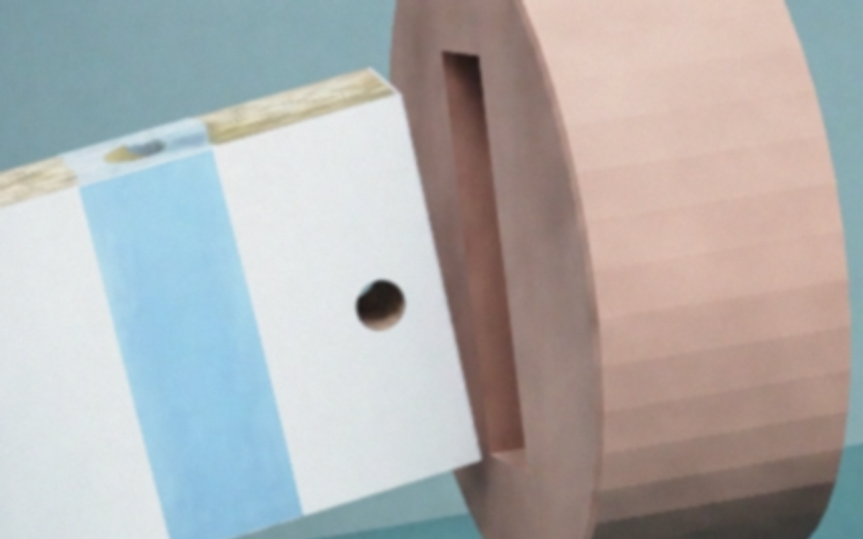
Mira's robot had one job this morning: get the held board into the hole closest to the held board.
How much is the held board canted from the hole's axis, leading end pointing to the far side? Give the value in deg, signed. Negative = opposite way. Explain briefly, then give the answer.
If it were straight, the held board would be seen about 76° from end-on
It's seen about 79° from end-on
Its back end leans 79 - 76 = 3° to the far side, so its leading end points to the near side
=> -3
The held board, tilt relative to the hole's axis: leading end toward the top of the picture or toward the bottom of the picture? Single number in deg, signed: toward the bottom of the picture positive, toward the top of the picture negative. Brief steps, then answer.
Leading end at x=426, y=264
50 mm back along its center line: x=67, y=371
If it were straight, that would be at x=58, y=321
The difference has a component of 50.7 px toward the bottom of the picture
At about 7.68 px/mm, that's 50.7 / 7.68 = 6.6 mm
Its back end leans asin(6.6 / 50) = 8° that way, so its leading end points toward the top of the picture
=> -8
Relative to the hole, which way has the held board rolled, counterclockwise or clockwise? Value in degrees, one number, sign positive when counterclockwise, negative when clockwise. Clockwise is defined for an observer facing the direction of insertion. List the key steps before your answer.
Across its leading end, its midline runs from x=385, y=80 to x=465, y=441
Matched to the hole, that would run from x=376, y=75 to x=475, y=449
So it's rolled about 10° clockwise
=> -10
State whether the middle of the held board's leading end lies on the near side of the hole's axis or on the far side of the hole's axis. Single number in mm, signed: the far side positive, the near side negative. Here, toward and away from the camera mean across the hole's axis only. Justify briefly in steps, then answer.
Leading end at x=426, y=264, hole at x=484, y=260
Gap along the axis ≈ 5.2 mm
Pushed straight in, it lands at x=463, y=258
Its miss has a component of 20.3 px to the far side
Scale that way ≈ 1.98 px/mm
Offset = 20.3 / 1.98 = 10.3 mm
=> 10.3
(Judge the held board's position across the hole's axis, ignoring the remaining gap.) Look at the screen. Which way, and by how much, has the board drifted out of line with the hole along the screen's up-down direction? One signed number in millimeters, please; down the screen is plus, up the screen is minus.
-0.6 mm
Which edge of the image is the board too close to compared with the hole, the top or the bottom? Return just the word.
top
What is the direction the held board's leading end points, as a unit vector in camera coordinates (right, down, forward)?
[0.93, -0.28, 0.22]
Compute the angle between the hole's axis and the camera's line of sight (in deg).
75
